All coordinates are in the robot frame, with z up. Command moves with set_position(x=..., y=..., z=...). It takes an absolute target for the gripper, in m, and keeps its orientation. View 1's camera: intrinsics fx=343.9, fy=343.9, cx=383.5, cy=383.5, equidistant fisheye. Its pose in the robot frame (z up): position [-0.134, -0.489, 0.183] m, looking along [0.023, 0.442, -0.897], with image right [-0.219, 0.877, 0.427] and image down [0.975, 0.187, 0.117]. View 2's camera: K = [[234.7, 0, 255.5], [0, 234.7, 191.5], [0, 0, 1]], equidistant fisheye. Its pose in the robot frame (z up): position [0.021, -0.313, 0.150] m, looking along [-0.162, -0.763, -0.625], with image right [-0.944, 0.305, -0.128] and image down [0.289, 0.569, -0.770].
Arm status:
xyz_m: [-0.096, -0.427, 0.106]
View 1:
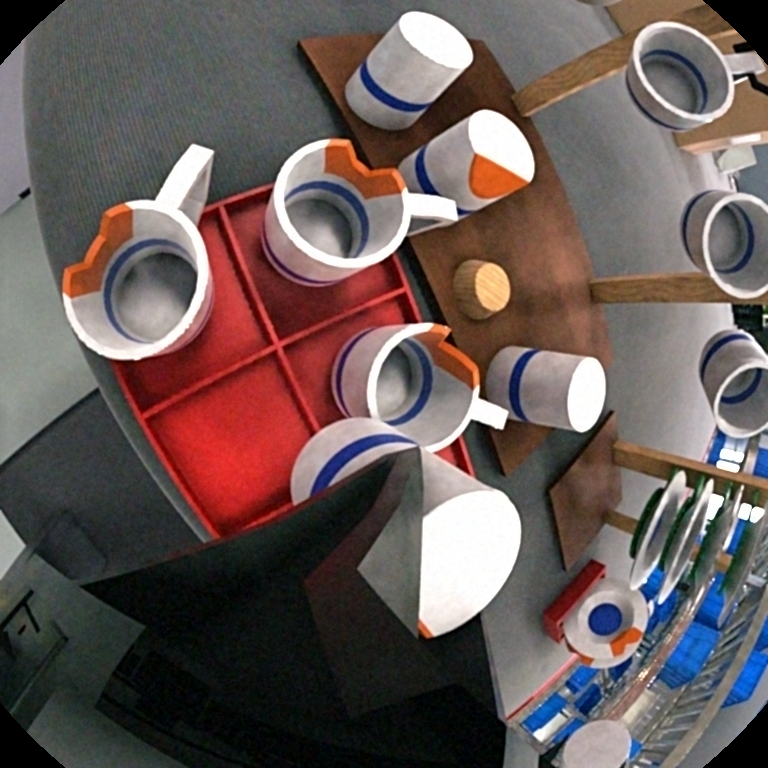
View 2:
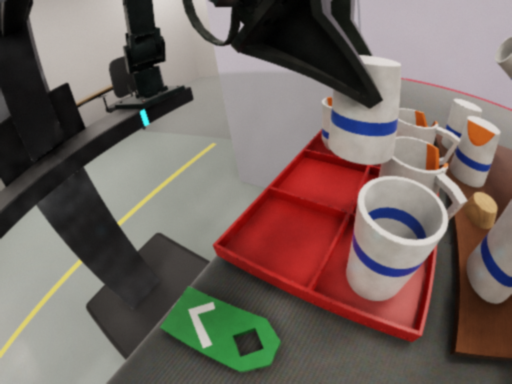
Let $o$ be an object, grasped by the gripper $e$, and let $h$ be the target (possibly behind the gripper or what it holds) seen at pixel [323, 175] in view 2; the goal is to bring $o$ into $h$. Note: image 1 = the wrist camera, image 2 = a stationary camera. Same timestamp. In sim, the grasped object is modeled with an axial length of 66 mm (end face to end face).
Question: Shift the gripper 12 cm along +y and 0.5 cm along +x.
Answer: set_position(x=-0.091, y=-0.307, z=0.106)
